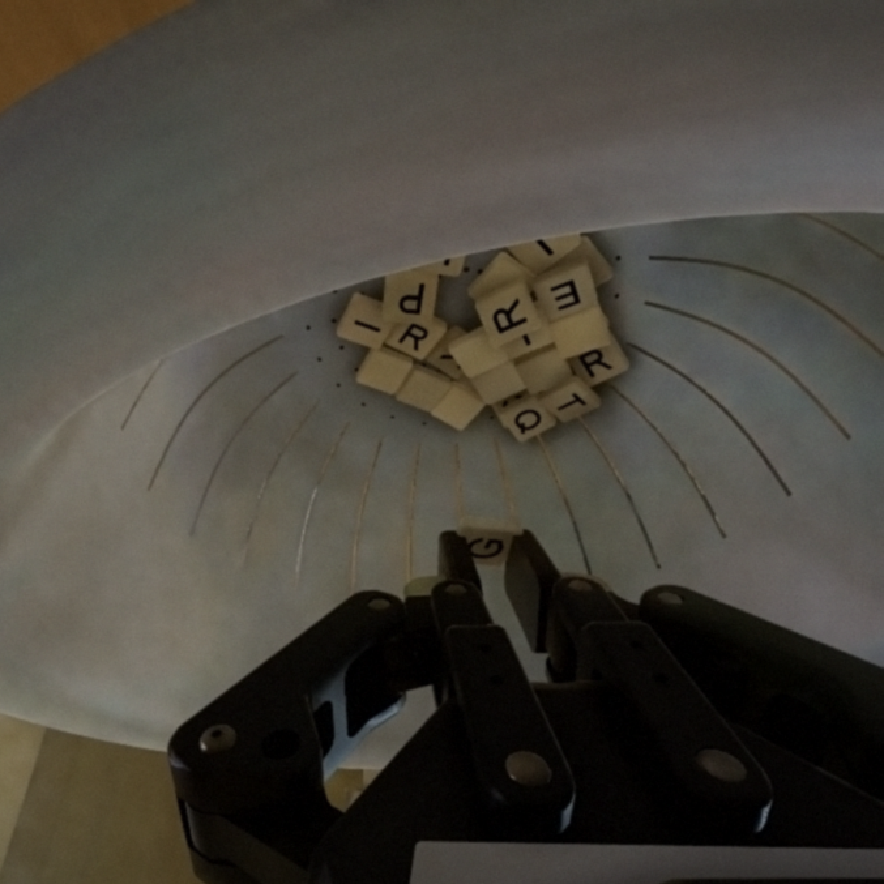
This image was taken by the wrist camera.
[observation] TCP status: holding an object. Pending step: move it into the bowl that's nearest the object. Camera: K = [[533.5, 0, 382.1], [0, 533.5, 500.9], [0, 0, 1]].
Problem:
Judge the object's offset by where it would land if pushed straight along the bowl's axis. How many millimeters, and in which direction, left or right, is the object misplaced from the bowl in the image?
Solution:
2.1 mm, left
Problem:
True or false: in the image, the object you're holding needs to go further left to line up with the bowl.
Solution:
False
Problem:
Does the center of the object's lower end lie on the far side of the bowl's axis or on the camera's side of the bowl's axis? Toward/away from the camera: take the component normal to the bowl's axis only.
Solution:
Far side
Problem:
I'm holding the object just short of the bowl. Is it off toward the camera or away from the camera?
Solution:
It's off away from the camera.
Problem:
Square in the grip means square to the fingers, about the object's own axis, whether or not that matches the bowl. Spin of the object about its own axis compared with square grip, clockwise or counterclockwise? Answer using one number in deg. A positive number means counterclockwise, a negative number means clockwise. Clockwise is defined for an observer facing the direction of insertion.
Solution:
-12
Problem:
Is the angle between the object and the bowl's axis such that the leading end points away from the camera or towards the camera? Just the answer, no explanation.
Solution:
Away
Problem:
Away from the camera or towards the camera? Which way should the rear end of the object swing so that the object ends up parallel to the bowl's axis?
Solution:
Away
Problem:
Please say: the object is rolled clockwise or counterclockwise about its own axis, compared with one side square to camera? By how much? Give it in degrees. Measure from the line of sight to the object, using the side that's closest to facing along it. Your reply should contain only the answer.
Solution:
25° clockwise
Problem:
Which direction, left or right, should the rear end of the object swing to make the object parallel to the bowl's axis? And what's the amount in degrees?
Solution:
2° left
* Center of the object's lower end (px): (482, 536)
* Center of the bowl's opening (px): (481, 481)
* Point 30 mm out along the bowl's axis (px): (493, 566)
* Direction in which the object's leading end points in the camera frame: [-0.01, -0.76, 0.65]
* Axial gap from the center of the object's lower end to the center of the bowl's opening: 13.2 mm
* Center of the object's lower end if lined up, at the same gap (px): (486, 516)
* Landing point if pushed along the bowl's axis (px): (478, 502)
